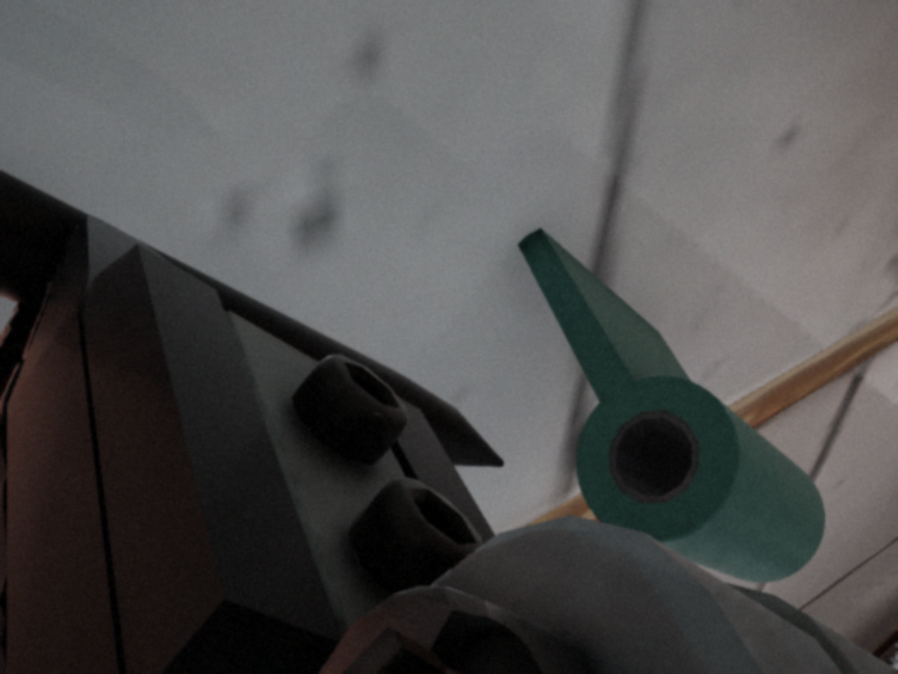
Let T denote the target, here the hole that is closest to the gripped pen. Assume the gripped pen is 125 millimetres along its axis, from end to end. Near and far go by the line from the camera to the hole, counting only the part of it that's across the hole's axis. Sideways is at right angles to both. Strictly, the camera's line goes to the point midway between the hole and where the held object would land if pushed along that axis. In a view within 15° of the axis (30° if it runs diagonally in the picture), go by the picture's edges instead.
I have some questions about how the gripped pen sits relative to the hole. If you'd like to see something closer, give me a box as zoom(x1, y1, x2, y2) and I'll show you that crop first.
zoom(340, 254, 760, 674)
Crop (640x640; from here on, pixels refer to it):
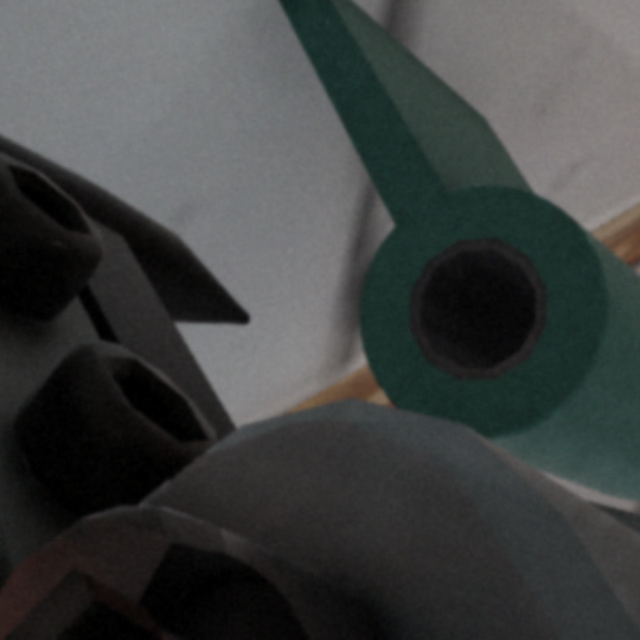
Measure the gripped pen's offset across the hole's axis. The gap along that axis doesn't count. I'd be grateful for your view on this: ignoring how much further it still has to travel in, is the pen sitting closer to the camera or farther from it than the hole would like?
farther
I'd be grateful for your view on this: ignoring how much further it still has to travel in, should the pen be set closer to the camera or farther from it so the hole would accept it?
closer
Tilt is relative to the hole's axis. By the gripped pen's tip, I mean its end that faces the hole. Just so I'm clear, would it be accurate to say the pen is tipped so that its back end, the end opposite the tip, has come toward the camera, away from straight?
No
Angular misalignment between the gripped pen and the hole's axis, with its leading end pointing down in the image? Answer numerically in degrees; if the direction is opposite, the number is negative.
+0.8
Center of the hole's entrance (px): [476, 308]
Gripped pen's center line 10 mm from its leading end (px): [175, 286]
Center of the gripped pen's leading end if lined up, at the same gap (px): [356, 238]
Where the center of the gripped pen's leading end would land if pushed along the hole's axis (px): [380, 375]
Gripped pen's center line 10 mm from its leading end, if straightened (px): [187, 295]
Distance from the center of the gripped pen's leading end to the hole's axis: 11.9 mm
